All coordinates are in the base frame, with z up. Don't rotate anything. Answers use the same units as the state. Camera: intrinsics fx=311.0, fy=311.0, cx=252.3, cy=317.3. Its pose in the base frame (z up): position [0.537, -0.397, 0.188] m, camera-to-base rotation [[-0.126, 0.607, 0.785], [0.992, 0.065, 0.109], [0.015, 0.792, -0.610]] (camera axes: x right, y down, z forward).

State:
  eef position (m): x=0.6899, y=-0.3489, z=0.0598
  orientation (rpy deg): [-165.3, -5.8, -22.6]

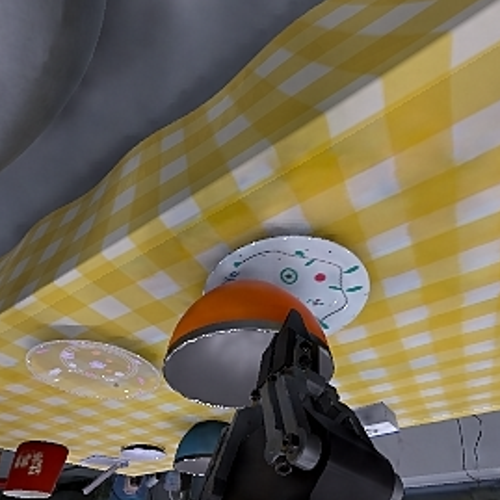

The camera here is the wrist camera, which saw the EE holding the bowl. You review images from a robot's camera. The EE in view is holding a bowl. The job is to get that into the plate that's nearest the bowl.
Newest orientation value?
[-165.3, -5.8, -22.6]
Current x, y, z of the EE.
x=0.6899, y=-0.3489, z=0.0598
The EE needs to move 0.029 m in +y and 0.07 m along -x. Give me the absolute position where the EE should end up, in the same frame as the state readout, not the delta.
x=0.6199, y=-0.3199, z=0.0598
